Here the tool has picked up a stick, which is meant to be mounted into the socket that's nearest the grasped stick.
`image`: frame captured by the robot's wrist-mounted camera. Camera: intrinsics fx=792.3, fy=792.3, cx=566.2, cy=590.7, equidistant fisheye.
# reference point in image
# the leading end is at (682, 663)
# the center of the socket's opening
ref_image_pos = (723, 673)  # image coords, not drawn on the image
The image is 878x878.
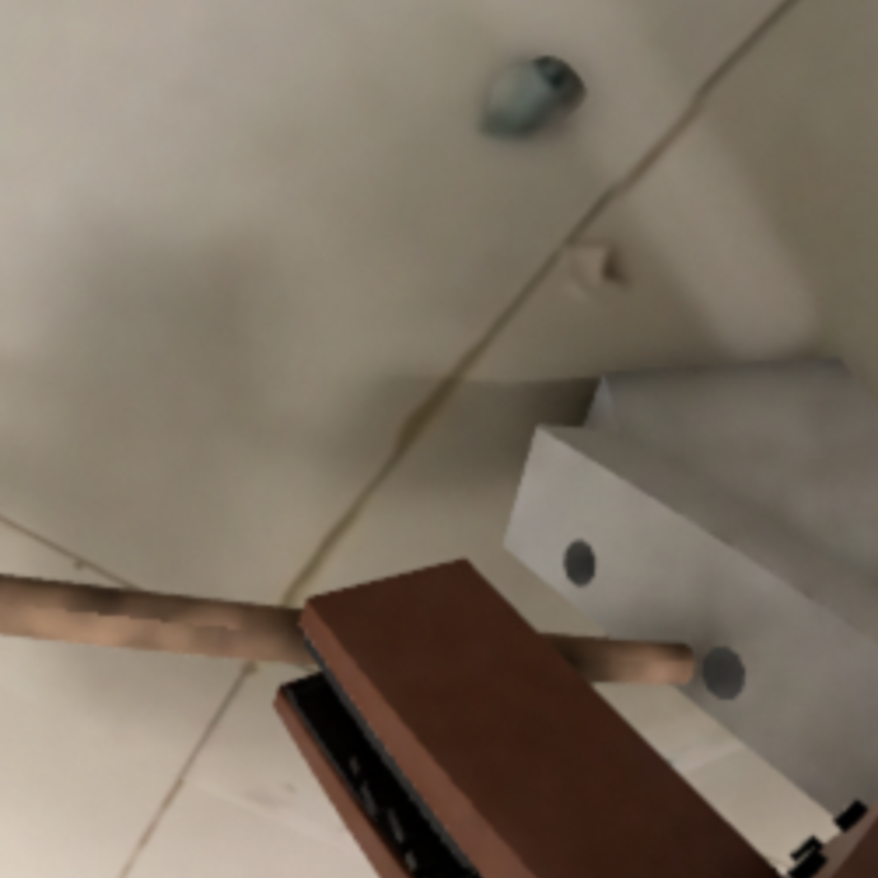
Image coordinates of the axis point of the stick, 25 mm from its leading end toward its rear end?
(556, 655)
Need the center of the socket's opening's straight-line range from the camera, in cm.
13.4 cm
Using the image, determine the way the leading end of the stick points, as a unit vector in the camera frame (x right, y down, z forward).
[0.85, 0.10, 0.52]
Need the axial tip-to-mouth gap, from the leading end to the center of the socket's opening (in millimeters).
3
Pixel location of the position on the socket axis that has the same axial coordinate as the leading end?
(713, 676)
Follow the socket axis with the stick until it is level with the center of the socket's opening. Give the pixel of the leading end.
(692, 661)
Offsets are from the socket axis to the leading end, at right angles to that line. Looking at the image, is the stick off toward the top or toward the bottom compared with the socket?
It's off toward the top of the image.
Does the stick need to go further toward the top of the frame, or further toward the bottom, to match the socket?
Further toward the bottom
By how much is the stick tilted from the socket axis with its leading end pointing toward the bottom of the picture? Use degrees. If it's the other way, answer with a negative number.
13
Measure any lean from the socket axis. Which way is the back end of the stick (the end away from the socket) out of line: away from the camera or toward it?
Away from the camera
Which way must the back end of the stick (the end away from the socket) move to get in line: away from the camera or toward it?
Toward it
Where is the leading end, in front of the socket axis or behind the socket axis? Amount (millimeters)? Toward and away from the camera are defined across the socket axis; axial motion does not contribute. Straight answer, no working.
6 mm behind
